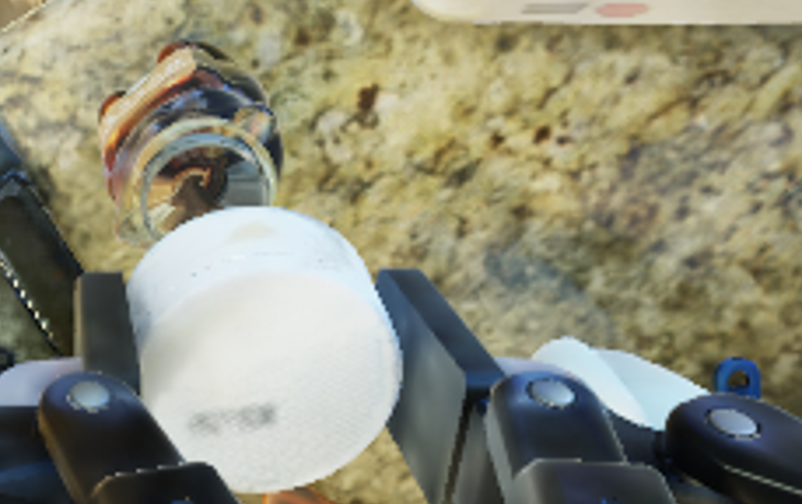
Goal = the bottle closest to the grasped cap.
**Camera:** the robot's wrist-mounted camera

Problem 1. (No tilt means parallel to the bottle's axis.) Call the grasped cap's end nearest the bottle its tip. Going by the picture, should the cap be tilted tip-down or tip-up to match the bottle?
tip-down

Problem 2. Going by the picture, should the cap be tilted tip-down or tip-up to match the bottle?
tip-down

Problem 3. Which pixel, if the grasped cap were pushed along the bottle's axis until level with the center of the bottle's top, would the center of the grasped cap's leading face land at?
(193, 171)

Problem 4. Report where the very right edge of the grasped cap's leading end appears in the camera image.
(372, 318)

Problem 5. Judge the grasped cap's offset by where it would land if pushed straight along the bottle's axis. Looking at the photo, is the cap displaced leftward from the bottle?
Yes

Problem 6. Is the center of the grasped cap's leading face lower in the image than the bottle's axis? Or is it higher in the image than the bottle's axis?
Higher

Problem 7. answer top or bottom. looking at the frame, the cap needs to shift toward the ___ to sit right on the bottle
bottom

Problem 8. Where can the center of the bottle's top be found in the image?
(207, 205)

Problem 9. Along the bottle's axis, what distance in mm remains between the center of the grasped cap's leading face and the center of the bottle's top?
Can't tell exactly at this size: roughly 99 to 128 mm. A closer look would settle it.

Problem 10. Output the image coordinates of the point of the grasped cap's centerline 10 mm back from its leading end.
(255, 354)

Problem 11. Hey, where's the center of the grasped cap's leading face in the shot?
(245, 320)
